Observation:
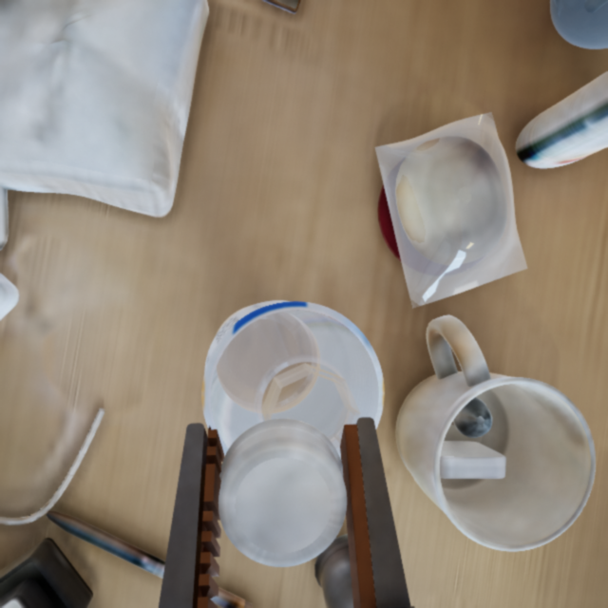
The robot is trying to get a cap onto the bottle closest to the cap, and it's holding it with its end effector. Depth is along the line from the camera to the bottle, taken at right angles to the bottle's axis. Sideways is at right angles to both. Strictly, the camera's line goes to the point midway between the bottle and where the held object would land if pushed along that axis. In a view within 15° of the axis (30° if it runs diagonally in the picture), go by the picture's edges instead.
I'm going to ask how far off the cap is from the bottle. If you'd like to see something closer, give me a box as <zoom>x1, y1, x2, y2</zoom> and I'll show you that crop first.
<zoom>110, 258, 460, 608</zoom>
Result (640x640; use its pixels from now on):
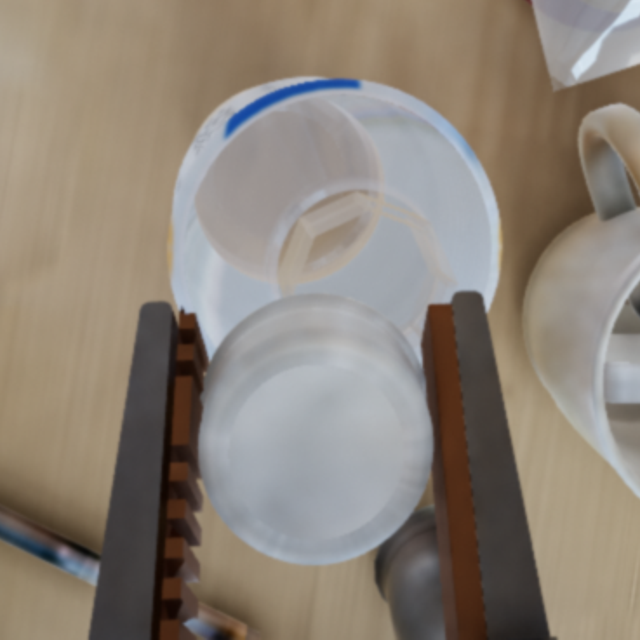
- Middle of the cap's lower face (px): [314, 405]
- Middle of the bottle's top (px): [371, 289]
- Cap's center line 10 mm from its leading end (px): [315, 431]
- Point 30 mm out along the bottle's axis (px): [413, 341]
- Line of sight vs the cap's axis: 18°
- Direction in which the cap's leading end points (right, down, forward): [-0.06, 0.00, 1.00]
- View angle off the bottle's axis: 14°
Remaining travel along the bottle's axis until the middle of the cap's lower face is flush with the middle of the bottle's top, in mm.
Hard to tell when looking along the axis: probably 0 to 14 mm. A look from the side would settle it.
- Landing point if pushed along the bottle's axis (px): [311, 396]
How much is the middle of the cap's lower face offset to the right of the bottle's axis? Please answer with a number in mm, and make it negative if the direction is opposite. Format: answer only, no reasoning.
-14.0
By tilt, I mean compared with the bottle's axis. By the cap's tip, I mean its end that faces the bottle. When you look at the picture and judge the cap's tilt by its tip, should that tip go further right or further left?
The tip should go further left.
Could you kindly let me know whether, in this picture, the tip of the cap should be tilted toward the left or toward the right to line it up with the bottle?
The tip should be tilted toward the left.
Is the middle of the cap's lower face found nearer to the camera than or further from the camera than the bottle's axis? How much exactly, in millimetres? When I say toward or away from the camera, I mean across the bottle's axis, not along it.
9.0 mm further
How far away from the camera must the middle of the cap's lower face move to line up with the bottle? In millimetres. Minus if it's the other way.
-9.0
